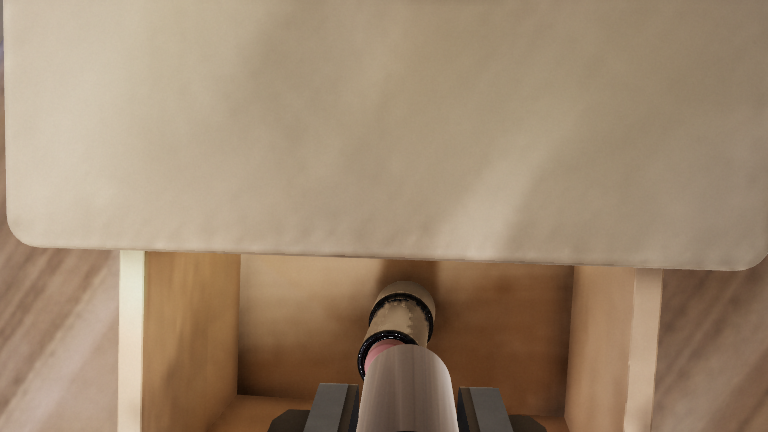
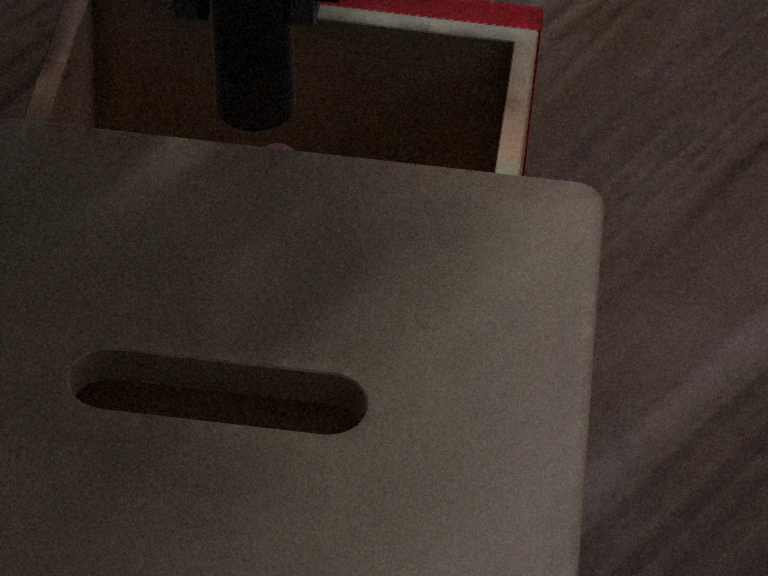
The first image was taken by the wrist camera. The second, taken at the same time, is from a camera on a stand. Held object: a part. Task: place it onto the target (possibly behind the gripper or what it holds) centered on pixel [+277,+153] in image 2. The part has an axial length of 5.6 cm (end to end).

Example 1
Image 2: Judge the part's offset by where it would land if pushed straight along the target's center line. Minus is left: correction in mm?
5.4 mm
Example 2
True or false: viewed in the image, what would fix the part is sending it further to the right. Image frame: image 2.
True
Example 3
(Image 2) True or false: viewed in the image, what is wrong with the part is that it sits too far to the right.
False
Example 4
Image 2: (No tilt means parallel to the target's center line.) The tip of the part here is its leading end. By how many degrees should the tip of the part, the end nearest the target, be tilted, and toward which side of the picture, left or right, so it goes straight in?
3° to the left
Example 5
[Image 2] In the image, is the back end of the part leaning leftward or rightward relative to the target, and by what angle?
Leftward, 3°
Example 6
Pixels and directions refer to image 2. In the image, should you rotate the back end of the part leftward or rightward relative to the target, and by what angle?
Rightward, 3°
